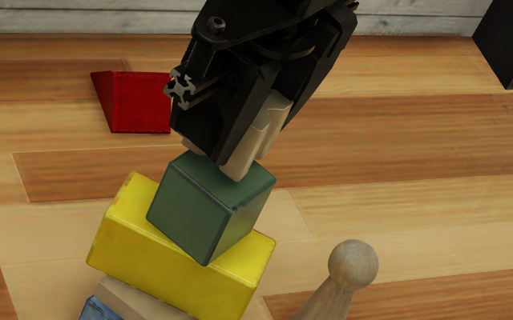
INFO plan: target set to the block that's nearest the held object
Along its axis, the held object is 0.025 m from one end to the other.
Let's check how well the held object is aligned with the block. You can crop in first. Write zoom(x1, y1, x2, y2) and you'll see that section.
zoom(120, 50, 320, 250)
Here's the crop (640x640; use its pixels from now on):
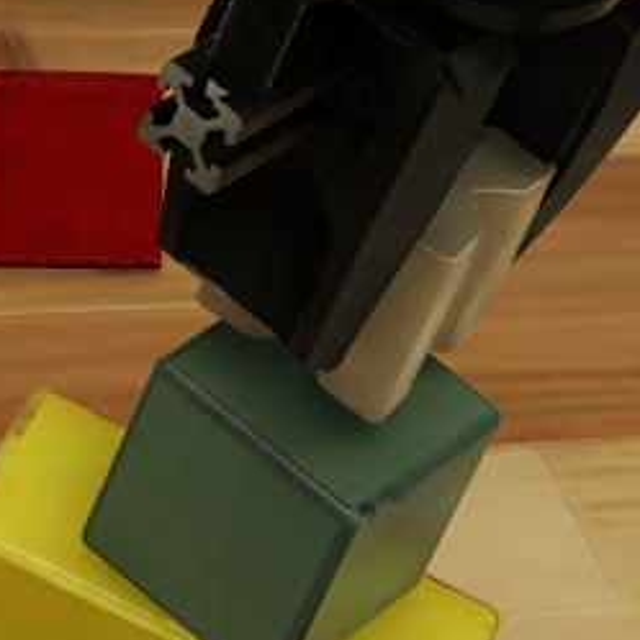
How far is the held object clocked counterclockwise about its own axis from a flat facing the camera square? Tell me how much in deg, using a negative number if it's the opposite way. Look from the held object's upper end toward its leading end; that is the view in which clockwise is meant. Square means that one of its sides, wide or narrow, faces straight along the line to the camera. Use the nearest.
-16
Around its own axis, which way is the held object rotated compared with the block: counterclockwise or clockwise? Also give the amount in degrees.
counterclockwise, 5°
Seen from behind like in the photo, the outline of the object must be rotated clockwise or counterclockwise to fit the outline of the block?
clockwise
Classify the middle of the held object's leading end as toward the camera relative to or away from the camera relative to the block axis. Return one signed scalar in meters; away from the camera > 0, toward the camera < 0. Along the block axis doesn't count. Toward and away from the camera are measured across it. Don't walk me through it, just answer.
0.008
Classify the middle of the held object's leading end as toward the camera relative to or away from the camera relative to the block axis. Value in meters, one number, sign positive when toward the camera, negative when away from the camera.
-0.008
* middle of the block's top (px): (334, 384)
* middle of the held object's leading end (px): (340, 313)
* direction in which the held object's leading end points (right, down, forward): [-0.33, 0.70, 0.64]
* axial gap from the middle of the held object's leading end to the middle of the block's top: 0.002 m
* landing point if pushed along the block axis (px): (332, 328)
